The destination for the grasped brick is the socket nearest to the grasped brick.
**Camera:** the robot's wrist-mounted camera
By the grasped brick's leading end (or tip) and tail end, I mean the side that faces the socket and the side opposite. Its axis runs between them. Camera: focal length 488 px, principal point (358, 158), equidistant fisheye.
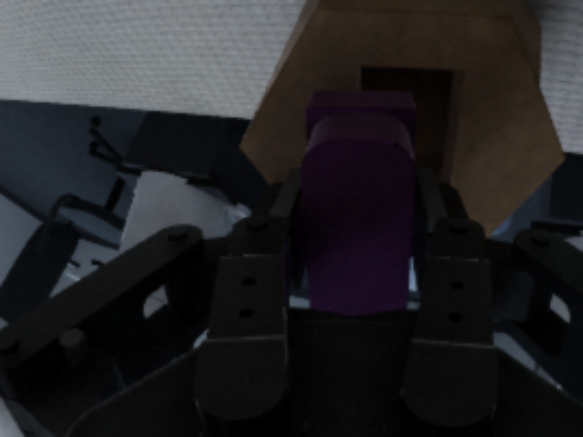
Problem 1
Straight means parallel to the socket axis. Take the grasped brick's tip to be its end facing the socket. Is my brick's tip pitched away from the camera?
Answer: Yes.
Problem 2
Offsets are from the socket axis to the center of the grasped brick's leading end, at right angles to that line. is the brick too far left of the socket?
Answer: yes
